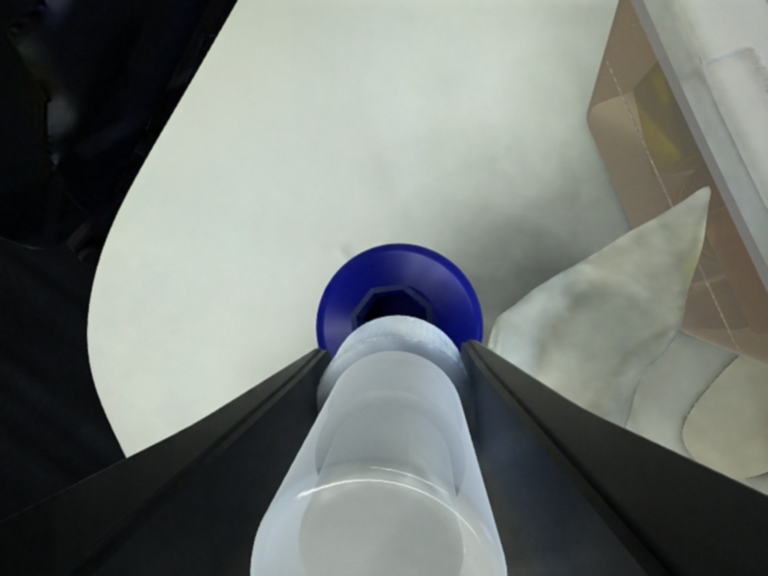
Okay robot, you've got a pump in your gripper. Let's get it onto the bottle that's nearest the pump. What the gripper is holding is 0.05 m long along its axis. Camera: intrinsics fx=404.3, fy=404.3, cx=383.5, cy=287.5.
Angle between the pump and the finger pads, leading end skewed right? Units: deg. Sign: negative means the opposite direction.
1
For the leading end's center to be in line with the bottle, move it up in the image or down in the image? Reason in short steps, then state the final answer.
Leading end at [398, 382], bottle at [392, 326]
Gap along the axis ≈ 17.7 mm
Pushed straight on, it lands at [403, 371]
Its miss has a component of 45.4 px down in the image
Scale that way ≈ 4.04 px/mm
Offset = 45.4 / 4.04 = 11.2 mm
=> up
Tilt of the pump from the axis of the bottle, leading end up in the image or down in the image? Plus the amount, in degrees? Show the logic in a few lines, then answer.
Leading end at [398, 382]
30 mm back along its center line: [389, 459]
If it were straight, that would be at [382, 415]
The difference has a component of 45.2 px down in the image
At about 7.84 px/mm, that's 45.2 / 7.84 = 5.8 mm
Its rear end leans asin(5.8 / 30) = 11° that way, so its leading end points up in the image
=> 11° up
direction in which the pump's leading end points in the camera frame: [0.07, -0.11, 0.99]
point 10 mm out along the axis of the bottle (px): [388, 326]
